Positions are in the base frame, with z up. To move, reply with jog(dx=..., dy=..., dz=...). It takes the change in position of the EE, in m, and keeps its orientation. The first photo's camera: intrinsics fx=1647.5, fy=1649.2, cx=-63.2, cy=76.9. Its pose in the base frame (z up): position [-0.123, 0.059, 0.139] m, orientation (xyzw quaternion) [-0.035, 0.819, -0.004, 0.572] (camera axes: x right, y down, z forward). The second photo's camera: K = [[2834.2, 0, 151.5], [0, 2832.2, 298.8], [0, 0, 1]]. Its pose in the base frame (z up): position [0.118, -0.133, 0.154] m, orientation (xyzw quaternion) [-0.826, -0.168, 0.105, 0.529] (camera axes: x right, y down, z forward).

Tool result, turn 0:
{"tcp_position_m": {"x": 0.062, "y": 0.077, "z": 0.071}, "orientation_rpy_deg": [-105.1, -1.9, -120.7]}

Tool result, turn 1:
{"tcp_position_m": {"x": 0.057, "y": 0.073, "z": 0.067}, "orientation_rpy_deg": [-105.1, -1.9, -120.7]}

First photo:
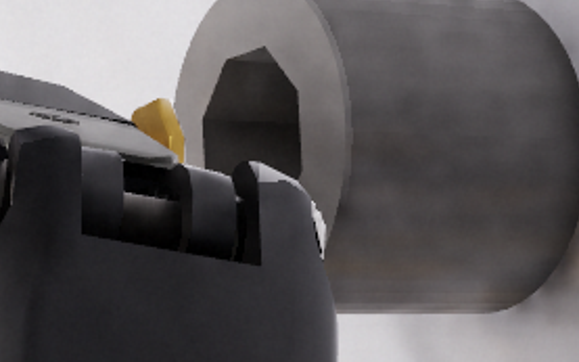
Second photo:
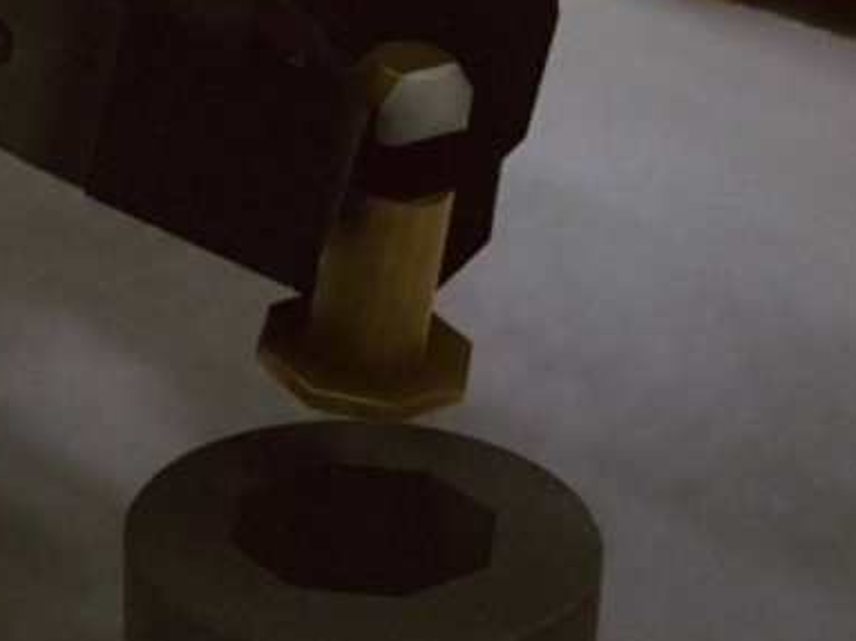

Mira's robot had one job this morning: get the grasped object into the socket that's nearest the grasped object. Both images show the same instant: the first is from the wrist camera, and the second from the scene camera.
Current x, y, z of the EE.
{"x": 0.057, "y": 0.073, "z": 0.067}

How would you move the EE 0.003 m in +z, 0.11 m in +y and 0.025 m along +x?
jog(dx=0.025, dy=0.110, dz=0.003)
